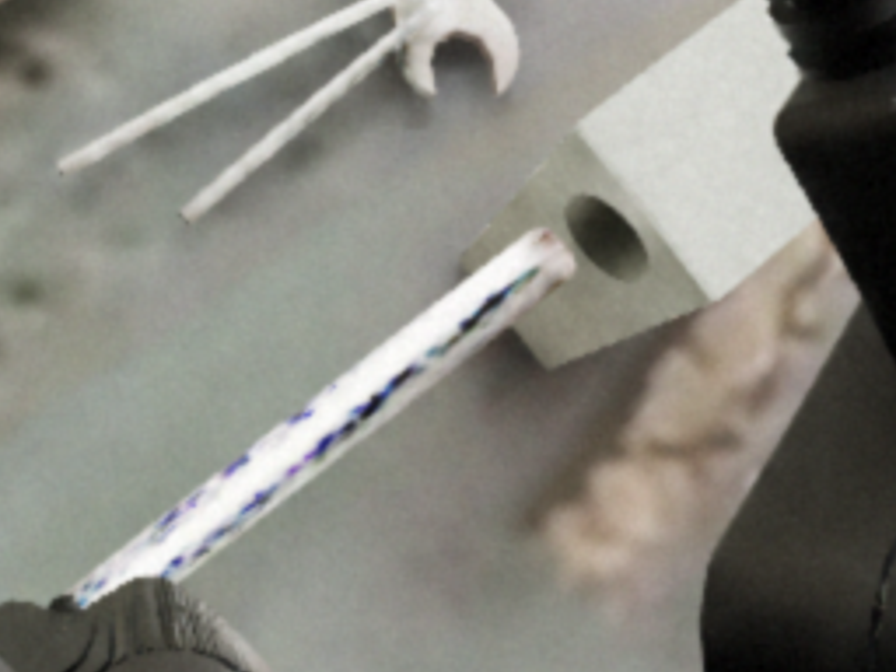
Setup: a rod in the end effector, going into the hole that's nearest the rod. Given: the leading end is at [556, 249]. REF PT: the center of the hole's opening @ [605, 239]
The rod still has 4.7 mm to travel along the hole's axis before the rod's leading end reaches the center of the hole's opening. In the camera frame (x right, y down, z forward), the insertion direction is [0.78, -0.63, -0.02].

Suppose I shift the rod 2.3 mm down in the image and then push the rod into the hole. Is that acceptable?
Not yet. Swing the rod's rear end 6° closer to the camera, pivoting on its leading end. Then make that move, and slide it straight in.
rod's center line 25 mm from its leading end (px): [366, 396]
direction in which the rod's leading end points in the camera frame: [0.79, -0.61, -0.12]
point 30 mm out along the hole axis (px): [382, 418]
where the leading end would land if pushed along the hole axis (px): [589, 223]
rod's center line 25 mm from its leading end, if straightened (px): [370, 398]
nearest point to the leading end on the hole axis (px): [572, 265]
